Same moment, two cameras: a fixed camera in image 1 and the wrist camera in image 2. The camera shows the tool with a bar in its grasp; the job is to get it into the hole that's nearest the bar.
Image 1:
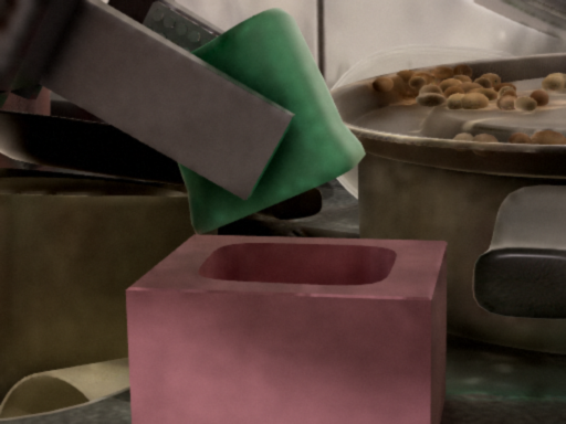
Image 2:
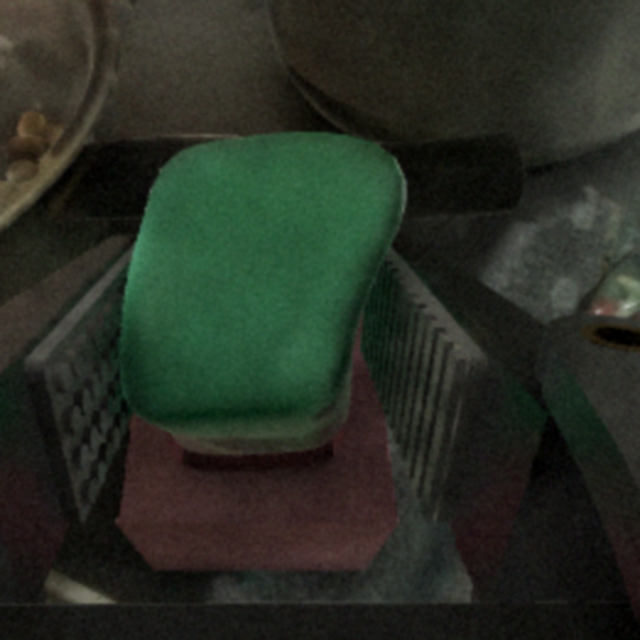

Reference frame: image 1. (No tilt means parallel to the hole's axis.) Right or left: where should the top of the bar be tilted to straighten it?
right
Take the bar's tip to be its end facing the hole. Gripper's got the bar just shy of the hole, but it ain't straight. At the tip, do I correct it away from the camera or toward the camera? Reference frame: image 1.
Away
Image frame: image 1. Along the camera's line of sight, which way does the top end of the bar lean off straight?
Away from the camera
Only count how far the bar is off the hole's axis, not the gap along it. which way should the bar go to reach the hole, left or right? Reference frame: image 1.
right
